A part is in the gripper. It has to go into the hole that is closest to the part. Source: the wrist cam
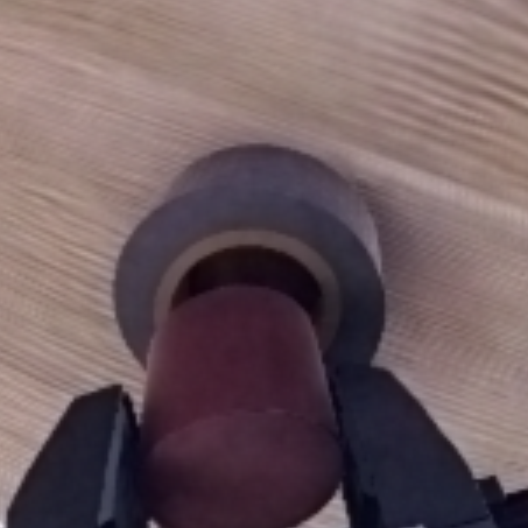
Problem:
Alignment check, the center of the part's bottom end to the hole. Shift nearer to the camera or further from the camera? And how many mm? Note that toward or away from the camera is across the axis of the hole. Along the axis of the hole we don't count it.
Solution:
2.0 mm nearer
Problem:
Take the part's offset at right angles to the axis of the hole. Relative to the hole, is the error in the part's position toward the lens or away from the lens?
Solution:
Away from the lens
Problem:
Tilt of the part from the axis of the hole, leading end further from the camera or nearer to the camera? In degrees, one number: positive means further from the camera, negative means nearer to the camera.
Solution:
0
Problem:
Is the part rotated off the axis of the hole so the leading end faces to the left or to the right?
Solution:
Left
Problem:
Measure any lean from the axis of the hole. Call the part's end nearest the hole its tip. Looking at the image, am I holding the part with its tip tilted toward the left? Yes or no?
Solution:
Yes
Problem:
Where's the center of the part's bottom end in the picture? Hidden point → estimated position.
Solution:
(230, 355)
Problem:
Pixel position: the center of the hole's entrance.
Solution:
(245, 315)
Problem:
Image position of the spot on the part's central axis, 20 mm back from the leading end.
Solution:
(234, 413)
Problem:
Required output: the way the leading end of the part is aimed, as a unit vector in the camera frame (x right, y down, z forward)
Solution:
[-0.01, -0.34, 0.94]
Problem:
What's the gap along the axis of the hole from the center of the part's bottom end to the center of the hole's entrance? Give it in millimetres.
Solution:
15.0 mm
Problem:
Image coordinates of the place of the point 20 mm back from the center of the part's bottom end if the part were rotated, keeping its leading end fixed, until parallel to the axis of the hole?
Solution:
(215, 409)
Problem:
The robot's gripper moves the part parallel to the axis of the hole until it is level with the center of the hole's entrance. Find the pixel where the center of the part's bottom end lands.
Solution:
(240, 321)
